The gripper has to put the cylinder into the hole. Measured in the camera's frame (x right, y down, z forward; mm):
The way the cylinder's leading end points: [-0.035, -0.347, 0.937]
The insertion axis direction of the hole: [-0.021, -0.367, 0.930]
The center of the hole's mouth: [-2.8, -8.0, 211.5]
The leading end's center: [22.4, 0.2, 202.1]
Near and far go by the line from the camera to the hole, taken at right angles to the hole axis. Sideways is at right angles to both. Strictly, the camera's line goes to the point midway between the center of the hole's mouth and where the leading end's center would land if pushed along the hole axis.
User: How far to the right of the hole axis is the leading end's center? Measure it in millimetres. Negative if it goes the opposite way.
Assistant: +24
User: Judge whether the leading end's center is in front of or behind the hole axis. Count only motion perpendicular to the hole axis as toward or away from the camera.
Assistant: behind
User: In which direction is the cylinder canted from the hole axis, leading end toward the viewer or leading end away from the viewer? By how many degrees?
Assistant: away, 1°
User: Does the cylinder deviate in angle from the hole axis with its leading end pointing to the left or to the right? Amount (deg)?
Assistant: left, 1°
